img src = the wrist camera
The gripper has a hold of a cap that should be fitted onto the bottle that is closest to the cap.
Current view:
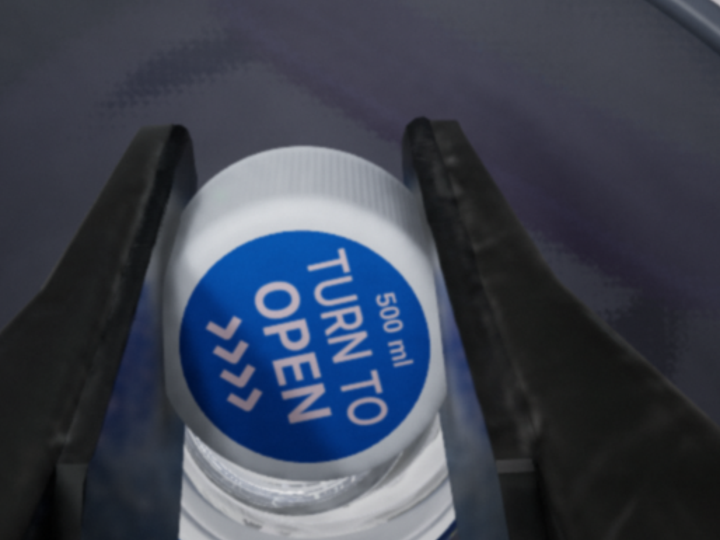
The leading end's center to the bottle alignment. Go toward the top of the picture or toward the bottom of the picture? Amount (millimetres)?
down, 11.3 mm
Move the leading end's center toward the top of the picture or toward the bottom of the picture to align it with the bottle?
down
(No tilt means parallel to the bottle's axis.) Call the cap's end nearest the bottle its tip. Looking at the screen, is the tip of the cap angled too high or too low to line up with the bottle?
Too high
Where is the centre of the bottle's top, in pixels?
[284, 385]
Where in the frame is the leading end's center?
[304, 280]
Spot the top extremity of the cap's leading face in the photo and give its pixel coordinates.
[301, 145]
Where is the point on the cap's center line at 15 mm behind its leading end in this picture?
[303, 342]
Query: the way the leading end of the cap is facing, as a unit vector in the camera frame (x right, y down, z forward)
[0.08, -0.20, 0.98]
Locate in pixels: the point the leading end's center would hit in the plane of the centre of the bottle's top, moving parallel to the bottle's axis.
[308, 286]
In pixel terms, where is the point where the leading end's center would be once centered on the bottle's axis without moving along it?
[278, 387]
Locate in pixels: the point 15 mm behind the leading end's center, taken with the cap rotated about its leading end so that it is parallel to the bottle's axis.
[298, 270]
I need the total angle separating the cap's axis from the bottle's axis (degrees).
27 degrees
